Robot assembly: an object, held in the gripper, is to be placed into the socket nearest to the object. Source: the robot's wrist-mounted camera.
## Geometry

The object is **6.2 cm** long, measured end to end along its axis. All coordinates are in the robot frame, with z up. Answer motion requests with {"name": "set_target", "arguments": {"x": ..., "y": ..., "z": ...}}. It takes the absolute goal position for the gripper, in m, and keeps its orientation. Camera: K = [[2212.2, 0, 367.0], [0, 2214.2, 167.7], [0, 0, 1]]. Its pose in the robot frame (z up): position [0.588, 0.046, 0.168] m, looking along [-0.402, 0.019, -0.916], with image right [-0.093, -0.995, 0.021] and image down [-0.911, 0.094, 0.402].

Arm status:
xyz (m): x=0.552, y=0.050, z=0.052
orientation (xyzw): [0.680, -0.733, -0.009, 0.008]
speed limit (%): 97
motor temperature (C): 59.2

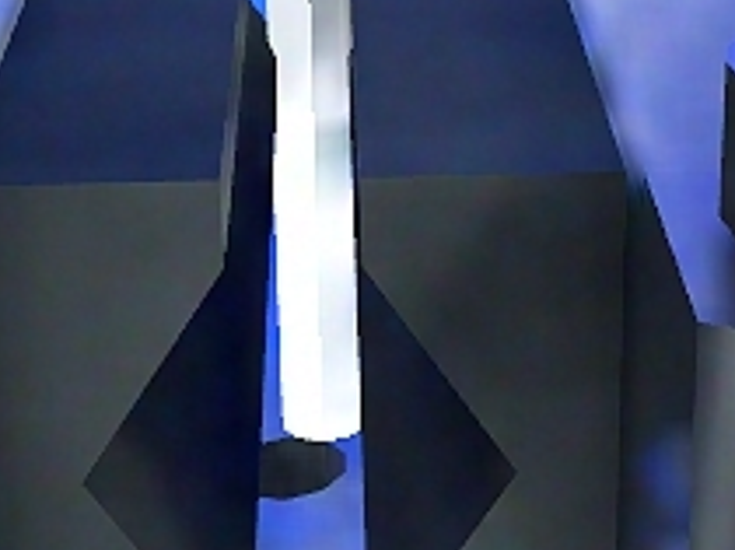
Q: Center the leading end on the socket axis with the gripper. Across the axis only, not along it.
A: {"name": "set_target", "arguments": {"x": 0.552, "y": 0.053, "z": 0.052}}
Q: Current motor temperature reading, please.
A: 59.2 C
